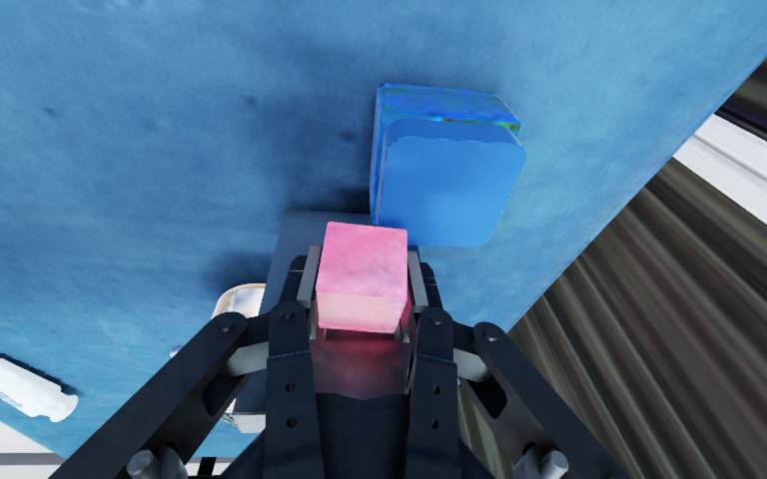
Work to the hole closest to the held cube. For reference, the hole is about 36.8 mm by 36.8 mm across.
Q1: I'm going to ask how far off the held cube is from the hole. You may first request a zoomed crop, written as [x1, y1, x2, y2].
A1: [270, 200, 460, 390]
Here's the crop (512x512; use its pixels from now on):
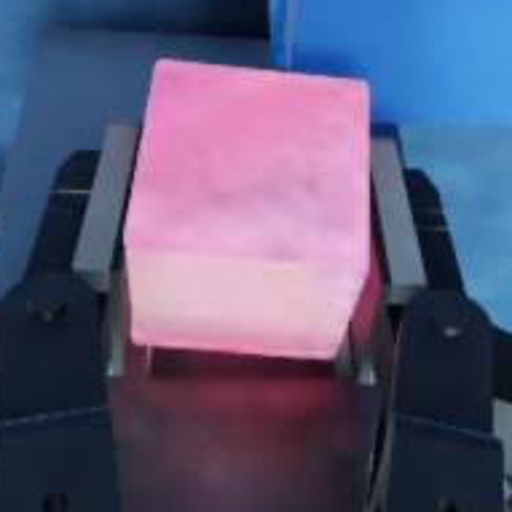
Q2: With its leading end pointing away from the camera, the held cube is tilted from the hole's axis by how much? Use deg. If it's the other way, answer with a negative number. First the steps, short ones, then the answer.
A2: Leading end at (241, 261)
30 mm back along its center line: (253, 175)
If it were straight, that would be at (254, 150)
The difference has a component of 23.0 px closer to the camera
At about 4.61 px/mm, that's 23.0 / 4.61 = 5.0 mm
Its back end leans asin(5.0 / 30) = 10° that way, so its leading end points farther from the camera
=> 10
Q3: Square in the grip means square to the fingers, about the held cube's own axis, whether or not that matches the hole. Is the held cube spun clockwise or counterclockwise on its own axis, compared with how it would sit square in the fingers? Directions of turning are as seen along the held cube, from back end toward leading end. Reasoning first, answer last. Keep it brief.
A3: Across its leading end, its midline runs from (145, 252) to (336, 269)
Square in the fingers, that would run from (145, 256) to (336, 266)
So it's rolled about 3° clockwise
=> clockwise
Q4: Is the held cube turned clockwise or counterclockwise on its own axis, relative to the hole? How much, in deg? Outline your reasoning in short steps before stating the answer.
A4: Across its leading end, its midline runs from (145, 252) to (336, 269)
Matched to the hole, that would run from (144, 259) to (336, 263)
So it's rolled about 4° clockwise
=> clockwise, 4°
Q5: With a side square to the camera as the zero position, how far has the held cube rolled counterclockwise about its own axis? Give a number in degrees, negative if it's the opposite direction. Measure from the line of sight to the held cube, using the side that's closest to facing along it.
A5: 2
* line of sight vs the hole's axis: 35°
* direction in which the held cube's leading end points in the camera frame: [-0.12, 0.59, 0.80]
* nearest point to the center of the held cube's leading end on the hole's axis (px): (253, 263)
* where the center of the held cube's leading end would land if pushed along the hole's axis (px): (238, 288)
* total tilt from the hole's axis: 10°
